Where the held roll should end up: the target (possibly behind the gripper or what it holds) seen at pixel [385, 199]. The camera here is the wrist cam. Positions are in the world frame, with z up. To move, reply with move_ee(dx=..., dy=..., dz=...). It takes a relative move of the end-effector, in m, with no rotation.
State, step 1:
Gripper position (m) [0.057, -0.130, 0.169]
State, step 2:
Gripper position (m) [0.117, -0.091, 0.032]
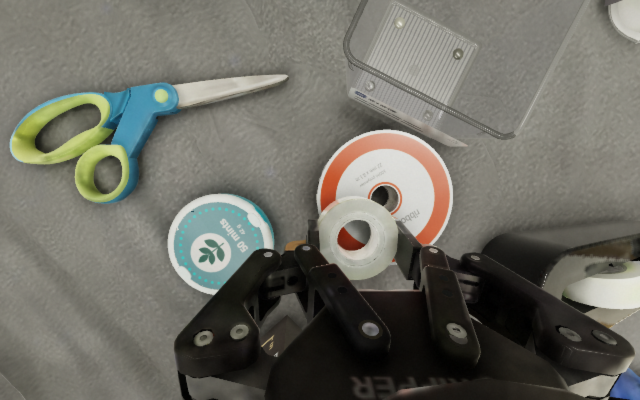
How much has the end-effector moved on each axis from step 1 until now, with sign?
[0.060, 0.039, -0.137]
